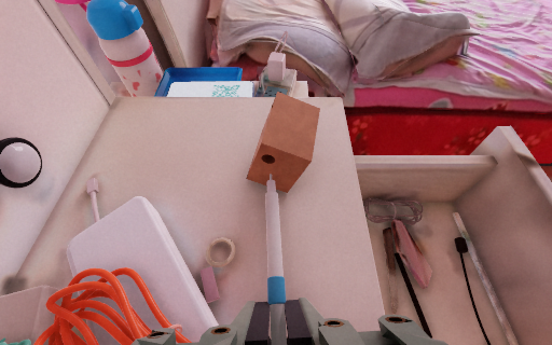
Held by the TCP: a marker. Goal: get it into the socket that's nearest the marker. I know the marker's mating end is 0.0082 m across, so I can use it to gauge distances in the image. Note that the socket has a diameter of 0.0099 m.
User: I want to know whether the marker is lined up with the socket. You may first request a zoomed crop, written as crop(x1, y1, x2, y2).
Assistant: crop(230, 140, 340, 250)
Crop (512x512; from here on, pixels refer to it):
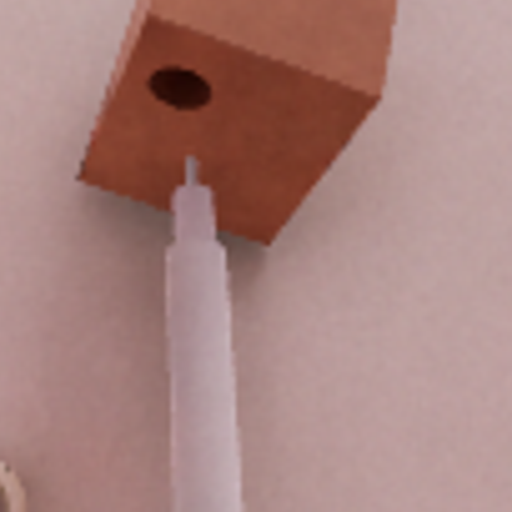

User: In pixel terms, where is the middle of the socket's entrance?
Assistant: (180, 88)

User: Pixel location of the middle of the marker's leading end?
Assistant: (190, 157)

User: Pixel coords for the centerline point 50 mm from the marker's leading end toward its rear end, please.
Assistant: (207, 497)

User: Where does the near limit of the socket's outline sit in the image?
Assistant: (185, 69)

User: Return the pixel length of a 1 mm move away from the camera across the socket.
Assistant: 4.0

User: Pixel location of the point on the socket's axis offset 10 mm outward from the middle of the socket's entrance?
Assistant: (164, 142)

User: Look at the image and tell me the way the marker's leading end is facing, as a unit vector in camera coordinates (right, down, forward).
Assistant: [-0.05, -0.83, 0.55]

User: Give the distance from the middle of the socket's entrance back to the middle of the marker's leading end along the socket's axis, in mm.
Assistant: 9 mm

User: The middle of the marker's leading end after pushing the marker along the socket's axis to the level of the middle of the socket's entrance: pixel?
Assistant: (204, 106)

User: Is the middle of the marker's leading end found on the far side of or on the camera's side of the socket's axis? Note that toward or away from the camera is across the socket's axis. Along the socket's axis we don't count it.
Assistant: far side

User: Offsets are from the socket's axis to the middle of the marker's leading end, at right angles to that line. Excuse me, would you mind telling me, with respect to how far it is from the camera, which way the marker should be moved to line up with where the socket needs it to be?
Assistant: Nearer the camera

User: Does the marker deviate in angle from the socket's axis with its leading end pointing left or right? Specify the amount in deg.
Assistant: left, 15 degrees

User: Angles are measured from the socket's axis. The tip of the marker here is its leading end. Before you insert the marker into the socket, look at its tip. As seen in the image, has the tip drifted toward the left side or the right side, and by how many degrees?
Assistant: The left side, 15 degrees
